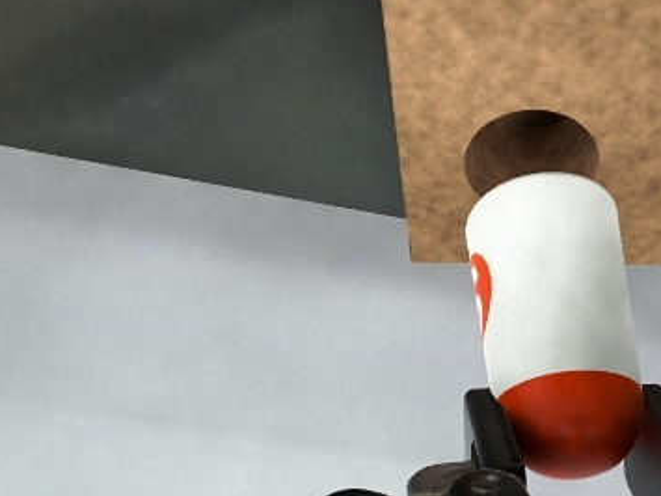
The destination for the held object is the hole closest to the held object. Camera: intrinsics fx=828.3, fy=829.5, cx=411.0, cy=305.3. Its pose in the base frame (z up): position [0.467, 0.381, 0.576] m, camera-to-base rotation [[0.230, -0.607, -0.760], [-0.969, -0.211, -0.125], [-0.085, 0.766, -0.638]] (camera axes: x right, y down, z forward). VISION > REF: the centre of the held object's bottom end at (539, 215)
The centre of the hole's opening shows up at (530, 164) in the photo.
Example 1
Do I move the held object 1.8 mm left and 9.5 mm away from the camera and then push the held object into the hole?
No. Swing the held object's back end 6 degrees left and 9 degrees toward the camera, pivoting on its leading end. Then make that move, and slide it straight in.
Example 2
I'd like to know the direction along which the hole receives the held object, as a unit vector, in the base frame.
[0.00, 0.00, -1.00]
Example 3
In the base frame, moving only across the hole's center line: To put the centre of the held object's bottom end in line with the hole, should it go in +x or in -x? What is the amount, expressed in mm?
9.5 mm -x
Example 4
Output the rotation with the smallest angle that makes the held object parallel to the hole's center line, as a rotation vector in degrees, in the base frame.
[-9, 6, 0]
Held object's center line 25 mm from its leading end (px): (553, 310)
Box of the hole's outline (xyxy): [463, 109, 599, 213]
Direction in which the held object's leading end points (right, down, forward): [-0.04, -0.85, 0.52]
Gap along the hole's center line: 28.5 mm
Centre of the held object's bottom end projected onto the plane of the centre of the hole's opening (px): (537, 134)
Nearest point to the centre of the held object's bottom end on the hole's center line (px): (531, 244)
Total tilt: 11 degrees
